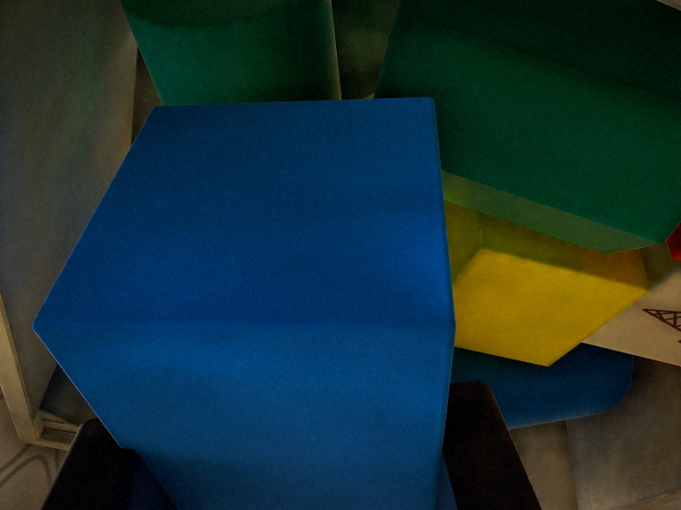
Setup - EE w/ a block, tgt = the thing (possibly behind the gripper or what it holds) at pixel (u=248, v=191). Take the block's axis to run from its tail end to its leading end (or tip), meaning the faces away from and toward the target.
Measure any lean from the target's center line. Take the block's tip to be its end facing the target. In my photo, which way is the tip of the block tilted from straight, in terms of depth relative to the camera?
Away from the camera
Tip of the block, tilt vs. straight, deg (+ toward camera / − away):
-8°
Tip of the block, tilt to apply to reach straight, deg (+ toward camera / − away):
8°
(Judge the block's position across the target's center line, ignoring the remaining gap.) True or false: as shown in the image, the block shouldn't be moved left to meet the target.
False
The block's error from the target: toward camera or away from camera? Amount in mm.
Toward camera, 6 mm.
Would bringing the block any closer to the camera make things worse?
Yes
